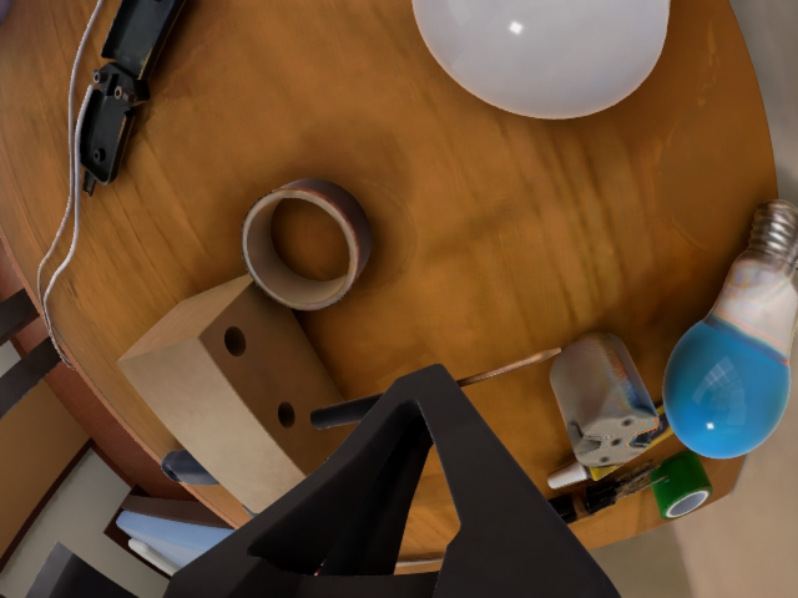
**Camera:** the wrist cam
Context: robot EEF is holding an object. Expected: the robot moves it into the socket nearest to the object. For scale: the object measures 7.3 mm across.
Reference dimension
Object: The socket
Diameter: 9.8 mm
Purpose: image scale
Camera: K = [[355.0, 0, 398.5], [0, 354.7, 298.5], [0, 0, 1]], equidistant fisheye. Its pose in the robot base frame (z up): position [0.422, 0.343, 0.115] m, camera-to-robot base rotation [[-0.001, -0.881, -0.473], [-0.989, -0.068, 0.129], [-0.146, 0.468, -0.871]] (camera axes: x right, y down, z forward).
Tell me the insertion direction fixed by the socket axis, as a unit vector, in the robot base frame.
[-0.35, 0.94, 0.00]
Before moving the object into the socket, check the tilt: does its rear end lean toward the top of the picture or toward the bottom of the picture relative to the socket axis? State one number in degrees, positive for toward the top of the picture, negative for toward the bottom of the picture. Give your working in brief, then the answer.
Leading end at [316, 419]
50 mm back along its center line: [452, 385]
If it were straight, that would be at [465, 397]
The difference has a component of 13.7 px toward the top of the picture
At about 3.62 px/mm, that's 13.7 / 3.62 = 3.8 mm
Its rear end leans asin(3.8 / 50) = 4° that way, so its leading end points toward the bottom of the picture
So: 4
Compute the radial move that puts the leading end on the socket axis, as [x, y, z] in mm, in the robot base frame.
[0.6, 0.2, -3.1]
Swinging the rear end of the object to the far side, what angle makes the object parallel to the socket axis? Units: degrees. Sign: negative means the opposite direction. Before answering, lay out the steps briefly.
If it were straight, the object would be seen about 57° from end-on
It's seen about 45° from end-on
Its rear end leans 57 - 45 = 12° to the near side, so its leading end points to the far side
So: 12
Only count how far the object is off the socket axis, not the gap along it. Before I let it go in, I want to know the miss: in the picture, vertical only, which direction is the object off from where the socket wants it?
Down
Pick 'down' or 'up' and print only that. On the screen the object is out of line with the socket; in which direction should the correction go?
up
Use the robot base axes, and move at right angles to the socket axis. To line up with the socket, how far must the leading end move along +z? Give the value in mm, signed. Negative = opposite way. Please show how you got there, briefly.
Move toward the bottom of the picture ≈ -2.6 mm, along [-0.70, -0.26, 0.67]
Move to the far side ≈ 1.9 mm, along [-0.63, -0.23, -0.74]
z: -2.6 × 0.67 + 1.9 × -0.74 = -3.1 mm
So: -3.1
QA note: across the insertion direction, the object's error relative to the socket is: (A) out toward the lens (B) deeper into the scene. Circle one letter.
A
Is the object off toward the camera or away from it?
toward
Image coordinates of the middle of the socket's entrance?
[286, 415]
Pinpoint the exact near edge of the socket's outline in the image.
[278, 415]
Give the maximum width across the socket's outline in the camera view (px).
27 px
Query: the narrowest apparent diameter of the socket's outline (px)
17 px
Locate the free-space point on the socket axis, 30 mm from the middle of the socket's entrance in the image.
[360, 406]
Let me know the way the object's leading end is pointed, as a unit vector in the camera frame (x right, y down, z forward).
[-0.82, 0.35, 0.44]
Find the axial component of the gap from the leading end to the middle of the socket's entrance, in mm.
14.1 mm
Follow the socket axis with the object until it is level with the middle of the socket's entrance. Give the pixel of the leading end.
[284, 422]
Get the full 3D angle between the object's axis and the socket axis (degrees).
12°
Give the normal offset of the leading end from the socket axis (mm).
3.2 mm
